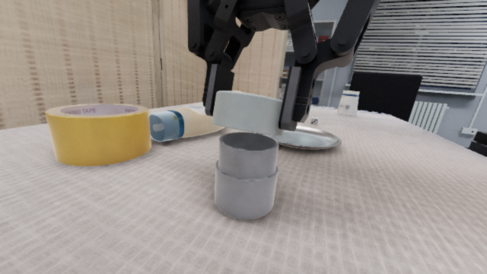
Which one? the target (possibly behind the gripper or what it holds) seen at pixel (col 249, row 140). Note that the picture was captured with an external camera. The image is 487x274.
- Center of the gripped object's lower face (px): (247, 128)
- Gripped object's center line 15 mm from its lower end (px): (250, 108)
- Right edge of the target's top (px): (278, 142)
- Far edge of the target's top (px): (249, 132)
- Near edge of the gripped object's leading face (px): (247, 131)
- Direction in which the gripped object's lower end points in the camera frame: [-0.17, 0.98, 0.10]
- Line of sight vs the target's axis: 72°
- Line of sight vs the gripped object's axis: 87°
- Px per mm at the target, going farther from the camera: 0.4
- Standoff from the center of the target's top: 9.7 mm
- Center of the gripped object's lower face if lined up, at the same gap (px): (250, 127)
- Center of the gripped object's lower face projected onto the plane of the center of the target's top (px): (246, 141)
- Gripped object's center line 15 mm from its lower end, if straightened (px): (249, 108)
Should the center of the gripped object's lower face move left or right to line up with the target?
Right
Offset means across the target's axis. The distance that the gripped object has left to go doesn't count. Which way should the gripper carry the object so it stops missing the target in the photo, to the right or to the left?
It should carry it to the right.
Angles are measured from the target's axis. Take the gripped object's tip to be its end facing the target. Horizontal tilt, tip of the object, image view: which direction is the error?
Left
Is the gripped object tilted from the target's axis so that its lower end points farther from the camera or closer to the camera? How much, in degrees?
11° closer
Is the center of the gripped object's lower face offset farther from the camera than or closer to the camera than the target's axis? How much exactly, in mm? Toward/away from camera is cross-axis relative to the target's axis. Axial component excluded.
Hard to tell from this view: probably between 10.0 mm closer and 1.0 mm farther. A closer look or another angle would help.
